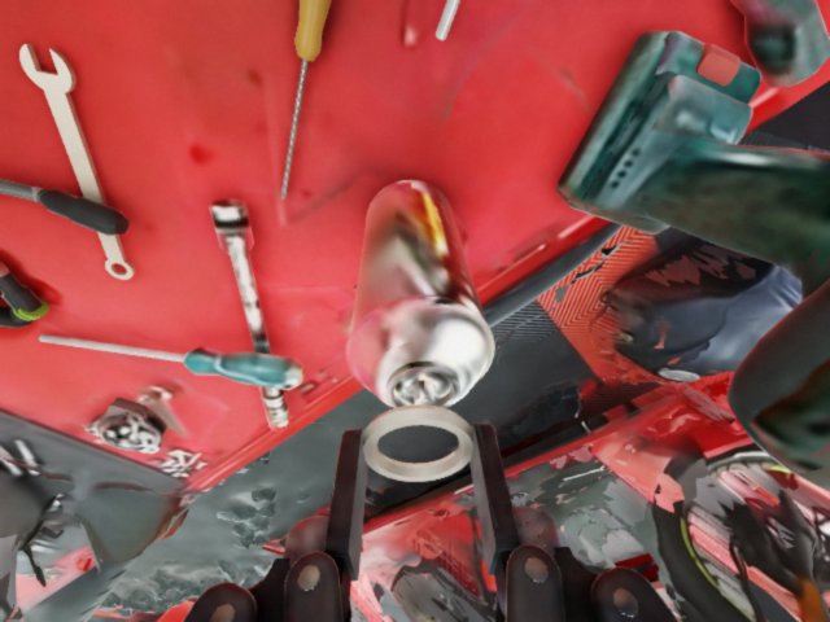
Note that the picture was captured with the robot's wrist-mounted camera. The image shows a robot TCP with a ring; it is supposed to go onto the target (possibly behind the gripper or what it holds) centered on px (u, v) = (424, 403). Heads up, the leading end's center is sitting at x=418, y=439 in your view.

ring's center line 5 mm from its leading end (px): x=418, y=451
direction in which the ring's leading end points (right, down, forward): [-0.03, -0.60, 0.80]
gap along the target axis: 14.6 mm
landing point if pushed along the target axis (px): x=416, y=405
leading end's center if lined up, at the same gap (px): x=427, y=437
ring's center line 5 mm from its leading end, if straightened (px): x=418, y=452
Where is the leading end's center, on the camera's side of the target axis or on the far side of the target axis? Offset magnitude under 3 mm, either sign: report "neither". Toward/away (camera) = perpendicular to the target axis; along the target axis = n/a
neither
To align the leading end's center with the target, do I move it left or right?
right
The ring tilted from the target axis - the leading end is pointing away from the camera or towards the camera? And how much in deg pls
1.4° away
